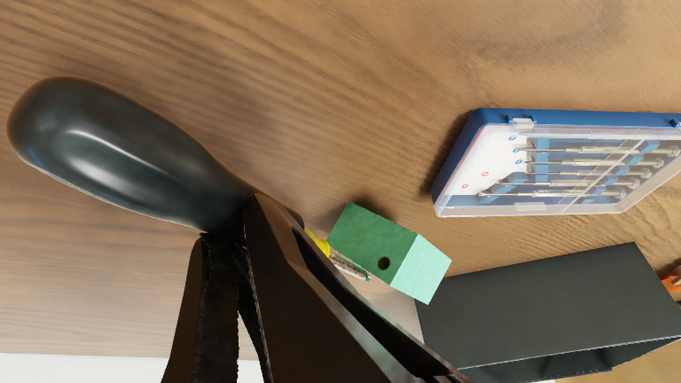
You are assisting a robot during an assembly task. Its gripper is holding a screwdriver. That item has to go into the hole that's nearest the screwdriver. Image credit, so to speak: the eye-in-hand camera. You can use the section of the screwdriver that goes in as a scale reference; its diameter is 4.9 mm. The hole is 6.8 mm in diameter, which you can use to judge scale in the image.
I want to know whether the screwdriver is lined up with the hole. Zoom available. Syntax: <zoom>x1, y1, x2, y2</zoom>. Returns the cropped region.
<zoom>320, 220, 420, 320</zoom>
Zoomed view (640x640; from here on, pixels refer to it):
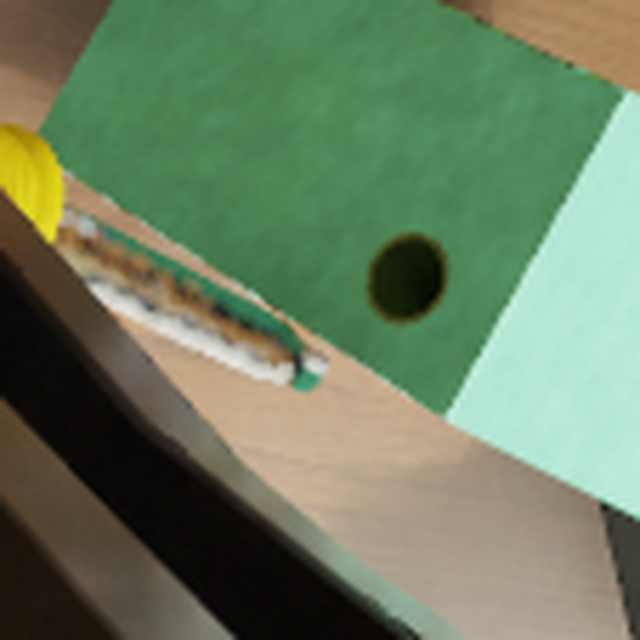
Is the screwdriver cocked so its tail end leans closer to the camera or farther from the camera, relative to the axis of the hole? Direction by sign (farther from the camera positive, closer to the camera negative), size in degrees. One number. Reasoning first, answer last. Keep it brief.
Leading end at x=321, y=374
30 mm back along its center line: x=133, y=279
If it were straight, that would be at x=92, y=262
The difference has a component of 41.4 px closer to the camera
At about 11.11 px/mm, that's 41.4 / 11.11 = 3.7 mm
Its tail end leans asin(3.7 / 30) = 7° that way, so its leading end points farther from the camera
So: -7
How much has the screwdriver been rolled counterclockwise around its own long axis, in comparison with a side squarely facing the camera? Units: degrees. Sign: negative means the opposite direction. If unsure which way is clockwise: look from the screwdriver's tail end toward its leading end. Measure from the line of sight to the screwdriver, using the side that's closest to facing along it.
-6
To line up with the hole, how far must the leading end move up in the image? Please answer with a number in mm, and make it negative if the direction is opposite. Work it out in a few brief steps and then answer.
Leading end at x=321, y=374, hole at x=407, y=278
Gap along the axis ≈ 8.6 mm
Pushed straight in, it lands at x=377, y=401
Its miss has a component of 122.9 px down in the image
Scale that way ≈ 12.41 px/mm
Offset = 122.9 / 12.41 = 9.9 mm
So: 9.9
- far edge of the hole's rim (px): x=376, y=263
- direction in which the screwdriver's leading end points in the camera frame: [0.49, 0.40, 0.77]
